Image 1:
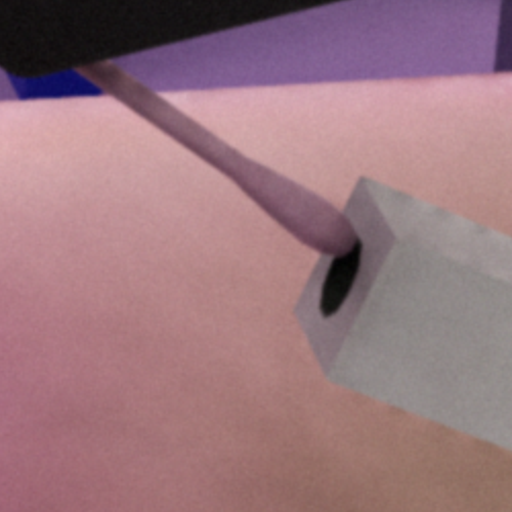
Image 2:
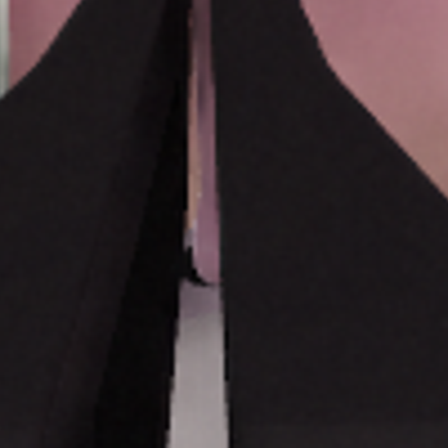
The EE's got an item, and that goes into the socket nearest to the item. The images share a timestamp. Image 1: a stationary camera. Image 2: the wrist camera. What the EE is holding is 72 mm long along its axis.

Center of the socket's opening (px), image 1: (340,276)
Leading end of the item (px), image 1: (352,247)
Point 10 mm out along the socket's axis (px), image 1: (236,234)
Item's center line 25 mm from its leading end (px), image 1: (127,88)
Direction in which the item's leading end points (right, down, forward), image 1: [0.68, 0.48, 0.55]
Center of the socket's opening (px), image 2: (213,263)
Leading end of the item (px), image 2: (215,278)
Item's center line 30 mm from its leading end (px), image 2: (207,62)
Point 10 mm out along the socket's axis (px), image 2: (211,178)
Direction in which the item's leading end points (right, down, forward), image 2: [-0.04, 0.74, 0.67]
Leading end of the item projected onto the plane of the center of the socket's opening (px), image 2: (215,283)
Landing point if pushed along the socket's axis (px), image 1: (358,250)
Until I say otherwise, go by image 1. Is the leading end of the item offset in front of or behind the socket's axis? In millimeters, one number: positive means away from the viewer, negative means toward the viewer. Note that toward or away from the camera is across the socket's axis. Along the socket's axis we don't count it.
-2
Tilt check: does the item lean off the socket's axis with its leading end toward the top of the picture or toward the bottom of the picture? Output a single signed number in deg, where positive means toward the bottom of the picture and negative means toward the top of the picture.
11.9
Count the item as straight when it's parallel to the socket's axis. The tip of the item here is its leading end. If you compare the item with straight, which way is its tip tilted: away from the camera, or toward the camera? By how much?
Away from the camera, 9.6 degrees
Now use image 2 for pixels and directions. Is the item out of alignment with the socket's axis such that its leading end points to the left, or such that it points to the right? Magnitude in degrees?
Right, 0.5 degrees
